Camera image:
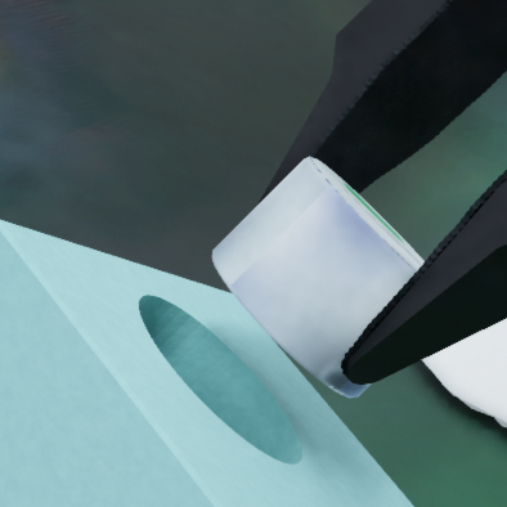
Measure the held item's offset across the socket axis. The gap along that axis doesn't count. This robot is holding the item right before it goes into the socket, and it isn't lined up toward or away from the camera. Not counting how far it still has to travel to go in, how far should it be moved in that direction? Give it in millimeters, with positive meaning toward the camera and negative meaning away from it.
+8.8 mm
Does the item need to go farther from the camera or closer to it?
Closer to the camera, by 8.8 mm.
